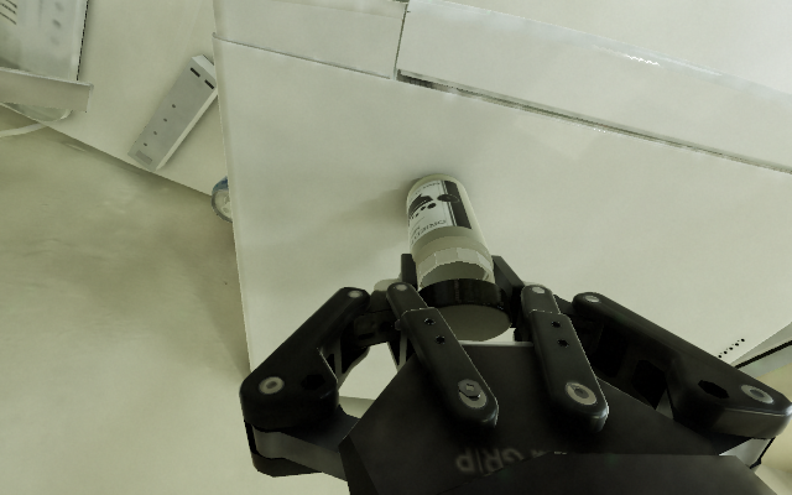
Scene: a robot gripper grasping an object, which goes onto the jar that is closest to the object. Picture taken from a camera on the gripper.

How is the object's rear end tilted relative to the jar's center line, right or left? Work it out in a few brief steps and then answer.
Leading end at x=458, y=303
10 mm back along its center line: x=460, y=323
If it were straight, that would be at x=461, y=320
The difference has a component of 1.9 px left
At about 2.26 px/mm, that's 1.9 / 2.26 = 0.8 mm
Its rear end leans asin(0.8 / 10) = 5° that way, so its leading end points right
Final answer: left

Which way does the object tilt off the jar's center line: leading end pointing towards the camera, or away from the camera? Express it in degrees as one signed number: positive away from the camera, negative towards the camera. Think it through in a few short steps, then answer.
If it were straight, the object would be seen about 48° from end-on
It's seen about 63° from end-on
Its rear end leans 63 - 48 = 15° away from the camera, so its leading end points towards the camera
Final answer: -15

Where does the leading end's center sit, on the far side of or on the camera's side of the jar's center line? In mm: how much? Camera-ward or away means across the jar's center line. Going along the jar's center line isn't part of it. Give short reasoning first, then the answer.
Leading end at x=458, y=303, jar at x=455, y=289
Gap along the axis ≈ 6.2 mm
Pushed straight on, it lands at x=456, y=293
Its miss has a component of 3.9 px away from the camera
Scale that way ≈ 1.45 px/mm
Offset = 3.9 / 1.45 = 2.7 mm
Final answer: 2.7 mm to the far side
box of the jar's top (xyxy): [415, 259, 495, 316]
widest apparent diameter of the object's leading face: 97 px
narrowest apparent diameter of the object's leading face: 45 px
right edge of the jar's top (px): x=496, y=282
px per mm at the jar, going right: 2.1
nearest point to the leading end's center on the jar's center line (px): x=457, y=299
